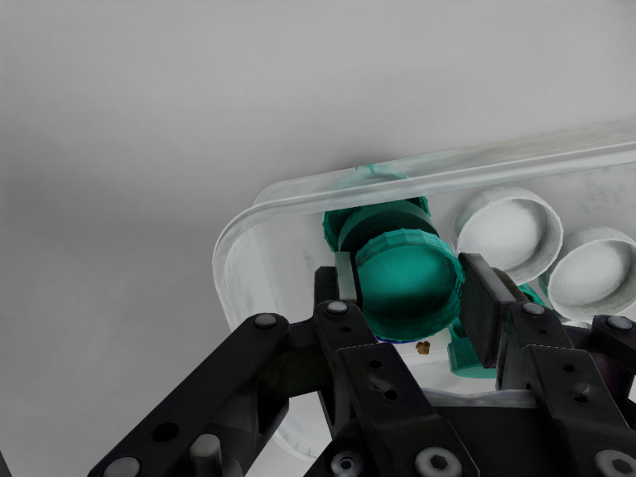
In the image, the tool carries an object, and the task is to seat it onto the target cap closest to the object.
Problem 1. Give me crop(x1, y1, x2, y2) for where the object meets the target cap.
crop(280, 130, 500, 350)
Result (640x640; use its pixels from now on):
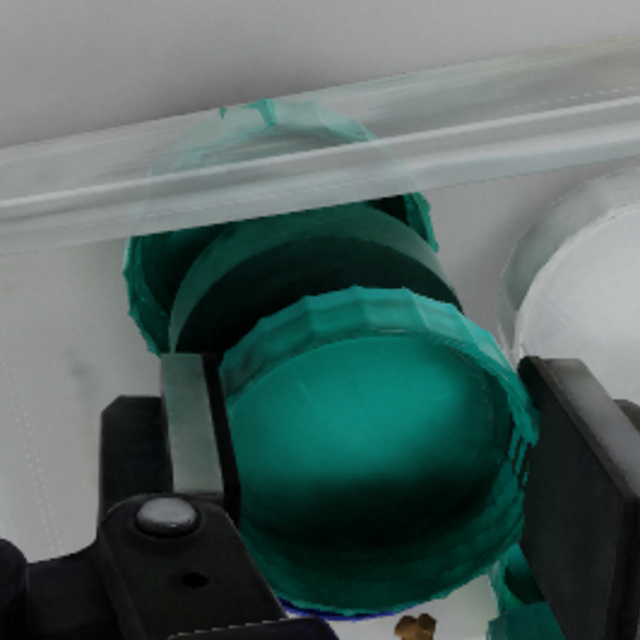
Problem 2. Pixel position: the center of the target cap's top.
[322, 374]
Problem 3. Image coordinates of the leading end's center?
[355, 424]
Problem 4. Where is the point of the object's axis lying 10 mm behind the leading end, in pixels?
[368, 470]
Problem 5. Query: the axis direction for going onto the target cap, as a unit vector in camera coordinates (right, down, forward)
[0.02, -0.46, 0.89]
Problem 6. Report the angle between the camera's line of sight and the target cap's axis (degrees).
31 degrees
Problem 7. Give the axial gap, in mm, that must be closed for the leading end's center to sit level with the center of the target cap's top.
4 mm
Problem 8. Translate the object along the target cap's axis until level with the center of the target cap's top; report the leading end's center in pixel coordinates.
[351, 407]
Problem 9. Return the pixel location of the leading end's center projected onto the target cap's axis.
[326, 391]
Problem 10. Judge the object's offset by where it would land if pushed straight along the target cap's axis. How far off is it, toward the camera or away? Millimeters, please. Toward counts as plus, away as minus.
-6 mm
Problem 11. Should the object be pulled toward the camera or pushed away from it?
pulled
